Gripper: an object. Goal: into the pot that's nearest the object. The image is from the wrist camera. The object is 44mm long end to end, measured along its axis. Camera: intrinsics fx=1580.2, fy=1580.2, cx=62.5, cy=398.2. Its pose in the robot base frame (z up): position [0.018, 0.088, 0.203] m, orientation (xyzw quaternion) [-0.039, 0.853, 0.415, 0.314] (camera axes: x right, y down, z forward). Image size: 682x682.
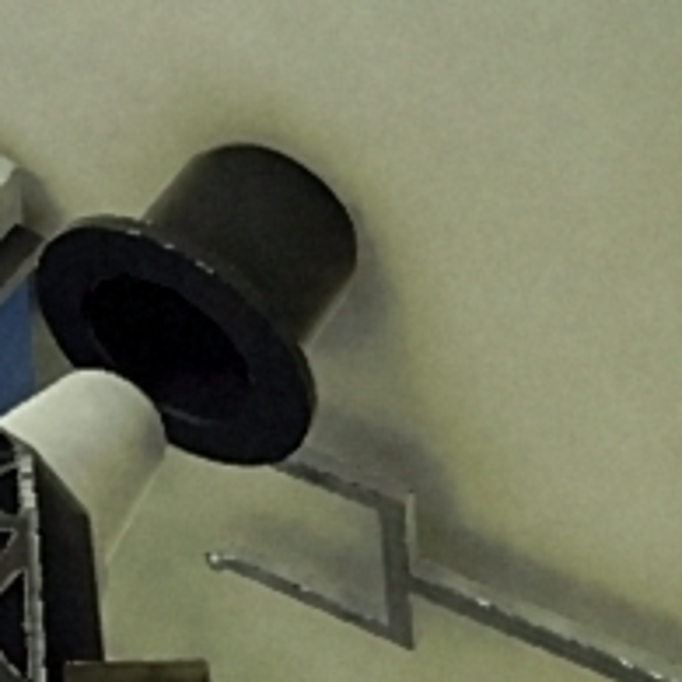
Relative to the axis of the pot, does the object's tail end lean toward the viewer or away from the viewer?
Toward
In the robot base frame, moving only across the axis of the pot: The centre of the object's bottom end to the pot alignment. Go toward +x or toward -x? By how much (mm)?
-x, 1 mm
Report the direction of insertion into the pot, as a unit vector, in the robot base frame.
[0.00, 0.00, -1.00]
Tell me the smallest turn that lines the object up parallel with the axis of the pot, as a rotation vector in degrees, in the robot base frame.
[-20, 9, 0]
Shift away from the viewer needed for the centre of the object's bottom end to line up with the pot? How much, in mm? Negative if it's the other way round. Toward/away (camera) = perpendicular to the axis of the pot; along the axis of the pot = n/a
-3
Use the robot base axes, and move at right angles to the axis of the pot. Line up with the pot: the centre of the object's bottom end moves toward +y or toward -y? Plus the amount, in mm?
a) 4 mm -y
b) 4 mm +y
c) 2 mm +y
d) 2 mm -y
d
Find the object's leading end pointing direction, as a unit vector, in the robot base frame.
[0.15, 0.33, -0.93]
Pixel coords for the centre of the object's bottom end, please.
(106, 428)
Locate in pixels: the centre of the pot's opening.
(166, 353)
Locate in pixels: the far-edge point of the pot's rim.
(136, 390)
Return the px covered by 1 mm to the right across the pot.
6.5
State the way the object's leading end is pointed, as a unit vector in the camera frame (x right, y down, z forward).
[0.47, -0.47, 0.75]
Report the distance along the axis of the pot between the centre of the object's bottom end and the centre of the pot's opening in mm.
15 mm
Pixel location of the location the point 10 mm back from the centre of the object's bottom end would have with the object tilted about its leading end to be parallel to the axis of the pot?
(69, 475)
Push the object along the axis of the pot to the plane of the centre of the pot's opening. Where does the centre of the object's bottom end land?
(161, 360)
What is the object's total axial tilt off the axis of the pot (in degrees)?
22 deg
